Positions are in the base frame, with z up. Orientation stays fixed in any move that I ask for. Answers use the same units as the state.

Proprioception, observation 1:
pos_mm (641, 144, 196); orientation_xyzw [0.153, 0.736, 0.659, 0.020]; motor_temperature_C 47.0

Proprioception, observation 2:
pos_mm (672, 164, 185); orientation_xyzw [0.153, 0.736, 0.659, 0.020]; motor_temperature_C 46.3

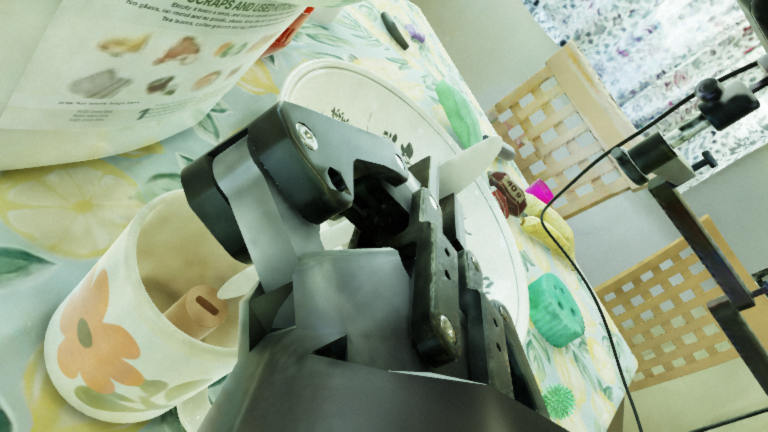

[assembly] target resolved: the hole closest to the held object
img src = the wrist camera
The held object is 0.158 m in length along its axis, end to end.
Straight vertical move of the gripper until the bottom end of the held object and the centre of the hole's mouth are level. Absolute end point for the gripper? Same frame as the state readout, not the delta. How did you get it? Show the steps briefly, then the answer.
Now at (672, 164, 185)
Move by (0, 0, -10)
x: 672 + 0 = 672
y: 164 + 0 = 164
z: 185 - 10 = 175
=> (672, 164, 175)

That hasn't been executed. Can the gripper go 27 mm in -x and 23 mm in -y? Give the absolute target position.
(645, 141, 185)
